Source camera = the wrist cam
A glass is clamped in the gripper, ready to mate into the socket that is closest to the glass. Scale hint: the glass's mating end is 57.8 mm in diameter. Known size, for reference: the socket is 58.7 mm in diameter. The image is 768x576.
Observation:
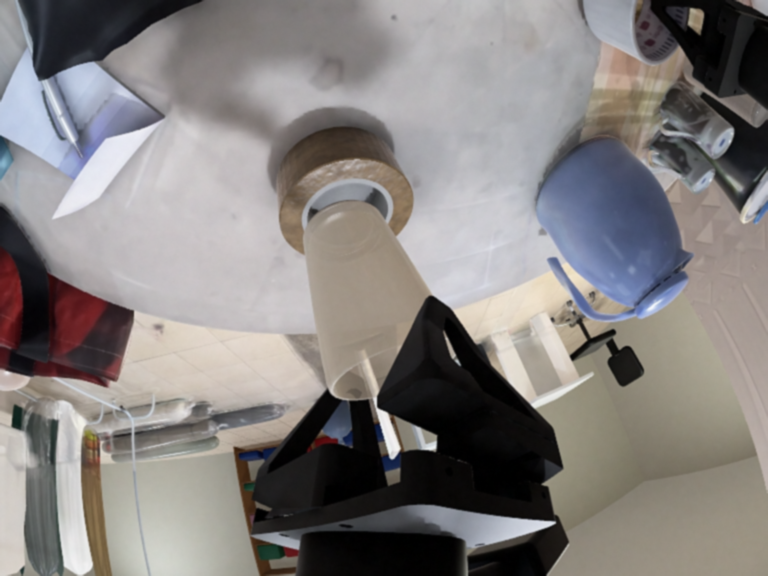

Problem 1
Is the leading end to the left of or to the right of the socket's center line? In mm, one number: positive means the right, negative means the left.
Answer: -6

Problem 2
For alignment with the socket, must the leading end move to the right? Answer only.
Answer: Yes

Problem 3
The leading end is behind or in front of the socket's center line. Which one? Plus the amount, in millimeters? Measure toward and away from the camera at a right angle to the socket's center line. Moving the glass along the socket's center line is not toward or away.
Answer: 9 mm in front

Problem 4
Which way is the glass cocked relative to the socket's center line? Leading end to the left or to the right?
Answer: Left

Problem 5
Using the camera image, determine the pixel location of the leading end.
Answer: (342, 230)

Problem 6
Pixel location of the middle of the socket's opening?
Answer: (348, 216)

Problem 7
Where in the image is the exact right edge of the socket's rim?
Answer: (388, 205)

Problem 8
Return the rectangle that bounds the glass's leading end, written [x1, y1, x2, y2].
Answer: [303, 198, 380, 257]

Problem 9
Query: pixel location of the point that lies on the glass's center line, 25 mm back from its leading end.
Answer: (353, 258)

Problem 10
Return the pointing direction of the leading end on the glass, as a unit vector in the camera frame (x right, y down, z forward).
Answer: [-0.33, -0.78, 0.53]

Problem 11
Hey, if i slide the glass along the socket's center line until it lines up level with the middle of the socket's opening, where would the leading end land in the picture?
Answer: (337, 209)
